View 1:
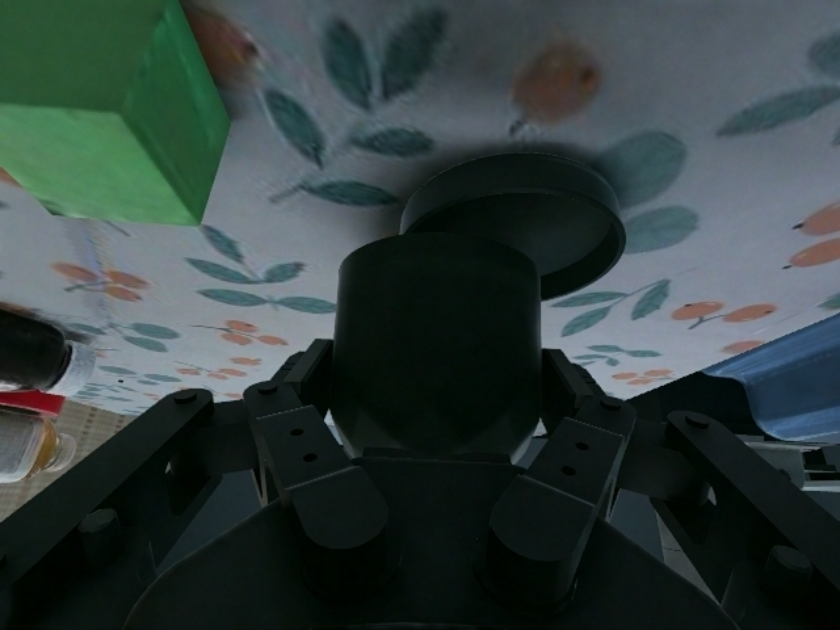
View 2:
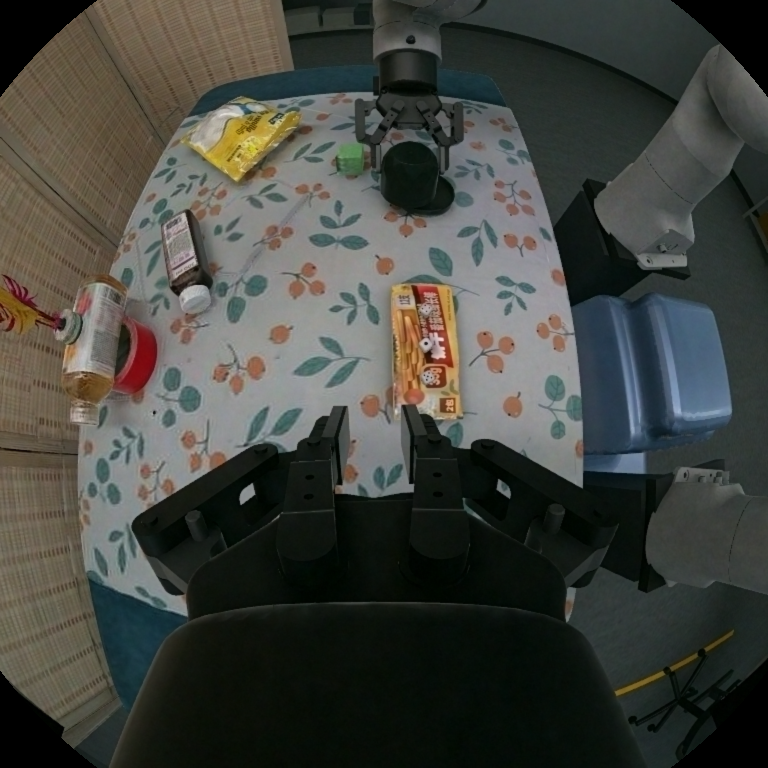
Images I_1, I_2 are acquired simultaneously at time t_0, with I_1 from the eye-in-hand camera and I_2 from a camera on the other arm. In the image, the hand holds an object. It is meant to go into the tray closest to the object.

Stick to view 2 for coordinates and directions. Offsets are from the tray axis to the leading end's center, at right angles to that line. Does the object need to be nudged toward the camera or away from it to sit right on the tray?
Away from it

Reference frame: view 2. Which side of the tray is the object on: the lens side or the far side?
the lens side

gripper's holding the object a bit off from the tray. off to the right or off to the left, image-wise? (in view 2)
to the left

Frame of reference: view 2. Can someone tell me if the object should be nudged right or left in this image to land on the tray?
It should be nudged right.

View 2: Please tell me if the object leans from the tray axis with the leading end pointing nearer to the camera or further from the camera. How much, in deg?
further, 2°

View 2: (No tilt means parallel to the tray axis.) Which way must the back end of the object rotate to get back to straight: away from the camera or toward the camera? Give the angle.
Away from the camera, 2°
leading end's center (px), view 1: [438, 286]
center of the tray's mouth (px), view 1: [505, 261]
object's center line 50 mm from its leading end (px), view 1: [434, 416]
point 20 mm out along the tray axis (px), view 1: [507, 308]
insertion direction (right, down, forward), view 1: [0.04, -0.92, 0.39]
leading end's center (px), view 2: [408, 188]
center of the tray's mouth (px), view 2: [425, 190]
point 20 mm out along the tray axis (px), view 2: [427, 180]
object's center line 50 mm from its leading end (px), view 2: [410, 162]
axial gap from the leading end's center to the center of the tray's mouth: 9.0 mm
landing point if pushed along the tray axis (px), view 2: [407, 192]
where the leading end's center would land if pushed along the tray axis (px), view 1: [438, 266]

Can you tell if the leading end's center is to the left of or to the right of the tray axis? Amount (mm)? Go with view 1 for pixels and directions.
left, 26.1 mm

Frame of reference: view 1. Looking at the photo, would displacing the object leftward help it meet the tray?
No

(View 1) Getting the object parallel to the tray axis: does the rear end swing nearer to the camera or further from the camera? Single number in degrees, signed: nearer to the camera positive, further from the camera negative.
2

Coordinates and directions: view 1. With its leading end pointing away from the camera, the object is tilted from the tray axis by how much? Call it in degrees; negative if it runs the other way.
-2
